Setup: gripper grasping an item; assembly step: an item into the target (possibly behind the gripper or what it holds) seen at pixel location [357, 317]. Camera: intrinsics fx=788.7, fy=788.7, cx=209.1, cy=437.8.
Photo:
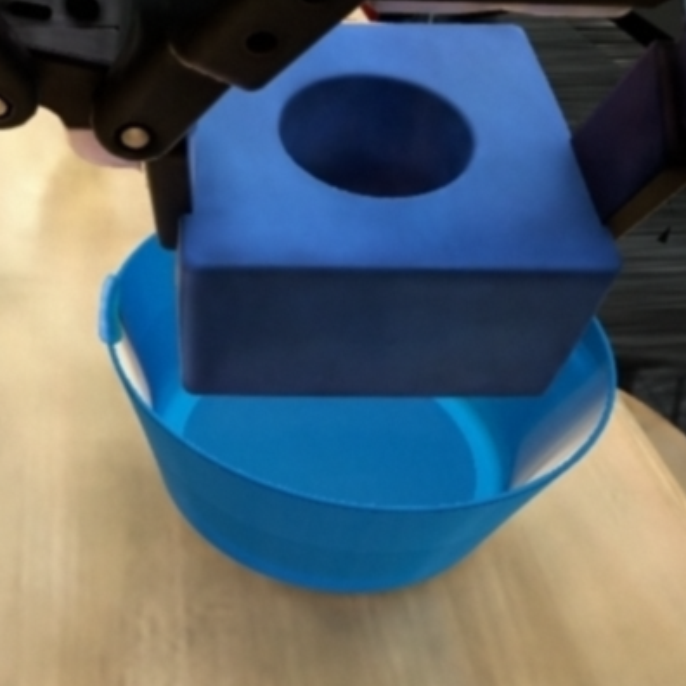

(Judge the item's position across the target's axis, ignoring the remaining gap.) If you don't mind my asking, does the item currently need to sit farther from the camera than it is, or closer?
closer
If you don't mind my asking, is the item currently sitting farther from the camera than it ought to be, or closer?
farther
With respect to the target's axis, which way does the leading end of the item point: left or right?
left
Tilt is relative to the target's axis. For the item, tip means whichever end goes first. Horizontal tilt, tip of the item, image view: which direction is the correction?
Right
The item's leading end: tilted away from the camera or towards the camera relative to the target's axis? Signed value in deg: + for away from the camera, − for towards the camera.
10
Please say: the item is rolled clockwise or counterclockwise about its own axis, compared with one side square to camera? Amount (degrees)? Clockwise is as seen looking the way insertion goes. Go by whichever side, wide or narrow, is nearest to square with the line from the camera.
15° counterclockwise
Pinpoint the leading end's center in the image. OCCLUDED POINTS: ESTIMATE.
(341, 268)
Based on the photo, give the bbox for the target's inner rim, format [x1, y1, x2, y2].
[119, 195, 609, 506]
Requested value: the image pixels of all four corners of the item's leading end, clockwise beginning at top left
(177, 162), (473, 165), (548, 402), (173, 400)
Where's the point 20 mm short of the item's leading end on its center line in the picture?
(357, 198)
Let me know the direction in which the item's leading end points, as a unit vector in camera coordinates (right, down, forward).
[-0.03, 0.56, 0.83]
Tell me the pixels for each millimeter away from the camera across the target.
2.5
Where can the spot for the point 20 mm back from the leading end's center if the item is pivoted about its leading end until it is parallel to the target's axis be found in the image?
(356, 189)
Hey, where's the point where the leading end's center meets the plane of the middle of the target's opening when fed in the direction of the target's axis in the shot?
(334, 309)
